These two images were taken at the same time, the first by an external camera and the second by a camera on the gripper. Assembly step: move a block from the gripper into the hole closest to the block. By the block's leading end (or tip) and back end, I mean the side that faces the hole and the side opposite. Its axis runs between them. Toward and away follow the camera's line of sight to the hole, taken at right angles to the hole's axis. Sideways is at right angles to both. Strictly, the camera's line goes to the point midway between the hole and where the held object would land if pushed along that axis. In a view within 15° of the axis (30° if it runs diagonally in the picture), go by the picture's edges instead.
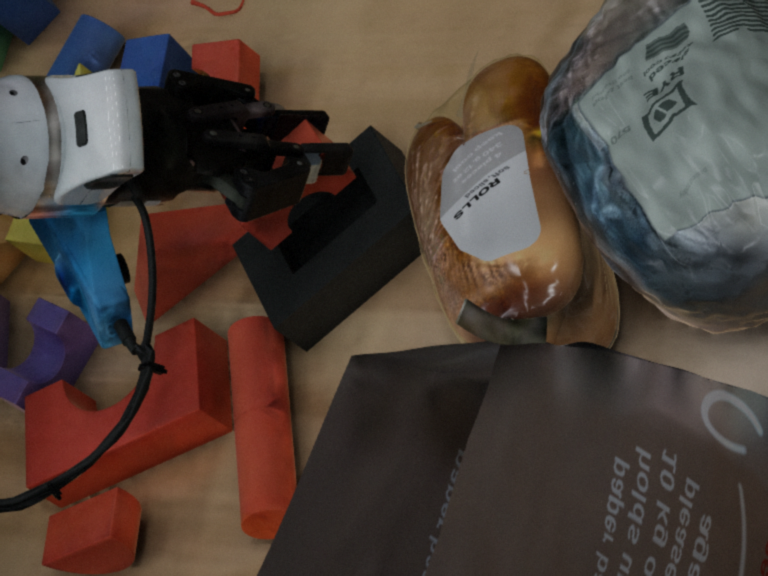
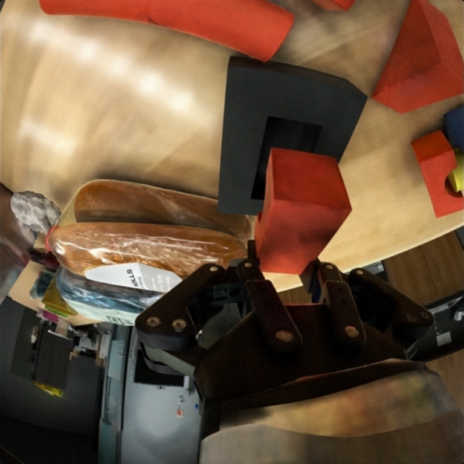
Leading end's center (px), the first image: (303, 197)
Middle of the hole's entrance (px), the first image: (325, 220)
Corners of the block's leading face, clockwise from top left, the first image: (249, 216), (334, 143), (357, 177), (271, 251)
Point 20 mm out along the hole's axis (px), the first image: (307, 206)
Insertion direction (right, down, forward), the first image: [0.57, 0.43, 0.70]
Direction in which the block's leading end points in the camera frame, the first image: [0.51, 0.43, 0.75]
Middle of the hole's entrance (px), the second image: (283, 166)
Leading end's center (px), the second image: (289, 196)
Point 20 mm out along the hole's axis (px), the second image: (287, 184)
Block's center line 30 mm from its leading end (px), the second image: (292, 236)
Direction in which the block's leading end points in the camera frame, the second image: [0.09, -0.84, 0.54]
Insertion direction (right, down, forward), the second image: [0.03, -0.81, 0.58]
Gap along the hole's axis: 28.5 mm
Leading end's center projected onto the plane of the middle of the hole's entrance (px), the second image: (283, 169)
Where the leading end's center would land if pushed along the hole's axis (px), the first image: (328, 216)
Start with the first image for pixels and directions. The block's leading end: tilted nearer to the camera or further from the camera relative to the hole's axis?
Further
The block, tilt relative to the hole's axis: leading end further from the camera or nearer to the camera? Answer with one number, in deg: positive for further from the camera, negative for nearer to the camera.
+4
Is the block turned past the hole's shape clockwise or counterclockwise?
counterclockwise
